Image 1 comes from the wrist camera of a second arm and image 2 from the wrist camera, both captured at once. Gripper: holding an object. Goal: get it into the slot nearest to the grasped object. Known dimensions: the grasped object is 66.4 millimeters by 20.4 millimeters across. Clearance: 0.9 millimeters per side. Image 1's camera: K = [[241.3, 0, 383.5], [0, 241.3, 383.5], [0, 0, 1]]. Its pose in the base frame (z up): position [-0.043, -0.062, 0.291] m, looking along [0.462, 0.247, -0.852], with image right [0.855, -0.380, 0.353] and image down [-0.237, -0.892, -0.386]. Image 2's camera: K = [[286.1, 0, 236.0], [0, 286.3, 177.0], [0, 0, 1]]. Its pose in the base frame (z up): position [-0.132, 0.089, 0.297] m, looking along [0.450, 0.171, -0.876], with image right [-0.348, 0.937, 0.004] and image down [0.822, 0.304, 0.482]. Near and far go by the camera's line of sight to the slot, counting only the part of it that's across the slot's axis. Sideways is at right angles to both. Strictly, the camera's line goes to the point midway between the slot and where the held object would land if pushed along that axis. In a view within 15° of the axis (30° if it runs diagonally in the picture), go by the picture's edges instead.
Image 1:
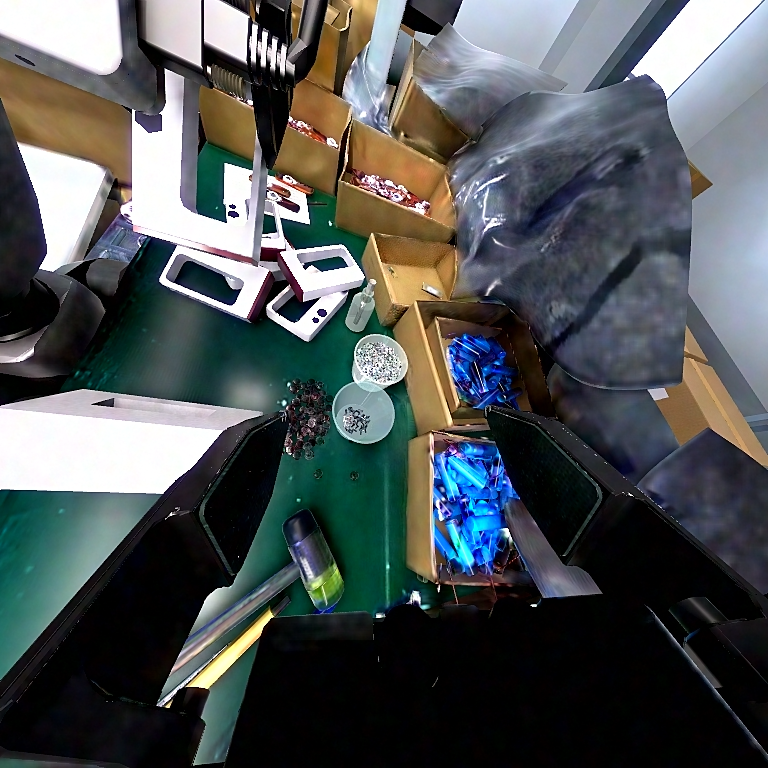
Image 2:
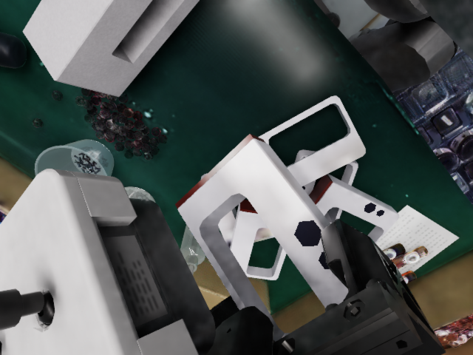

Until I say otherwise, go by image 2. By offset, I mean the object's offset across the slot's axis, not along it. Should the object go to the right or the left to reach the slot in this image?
The right
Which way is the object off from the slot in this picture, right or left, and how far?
Left, 22.7 mm
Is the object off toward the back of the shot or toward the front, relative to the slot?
Toward the front
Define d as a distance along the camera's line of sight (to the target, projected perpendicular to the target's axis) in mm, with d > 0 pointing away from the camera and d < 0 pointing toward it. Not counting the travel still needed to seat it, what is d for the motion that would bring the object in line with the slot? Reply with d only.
8.0
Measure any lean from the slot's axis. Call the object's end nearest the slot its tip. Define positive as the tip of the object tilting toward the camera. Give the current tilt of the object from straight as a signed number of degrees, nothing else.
-9
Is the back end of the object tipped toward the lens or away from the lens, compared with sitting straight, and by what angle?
Toward the lens, 9°
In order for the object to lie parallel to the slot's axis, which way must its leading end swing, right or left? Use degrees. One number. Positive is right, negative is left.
-1
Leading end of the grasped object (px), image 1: (202, 251)
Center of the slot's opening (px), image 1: (160, 407)
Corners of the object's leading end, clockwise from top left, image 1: (133, 231), (251, 263), (257, 267), (152, 238)
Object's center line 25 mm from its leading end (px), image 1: (204, 210)
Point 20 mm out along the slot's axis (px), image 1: (163, 382)
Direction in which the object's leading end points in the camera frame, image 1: [-0.23, 0.94, 0.26]
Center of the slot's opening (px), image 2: (150, 23)
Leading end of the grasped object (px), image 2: (218, 172)
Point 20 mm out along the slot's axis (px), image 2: (165, 43)
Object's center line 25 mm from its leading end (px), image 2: (240, 205)
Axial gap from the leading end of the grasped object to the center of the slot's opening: 118.6 mm
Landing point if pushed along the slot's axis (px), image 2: (119, 36)
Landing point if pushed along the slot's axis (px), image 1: (180, 416)
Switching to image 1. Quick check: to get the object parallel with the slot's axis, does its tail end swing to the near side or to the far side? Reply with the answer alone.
Far side
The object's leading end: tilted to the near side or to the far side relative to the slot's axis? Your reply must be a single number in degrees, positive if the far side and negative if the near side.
8
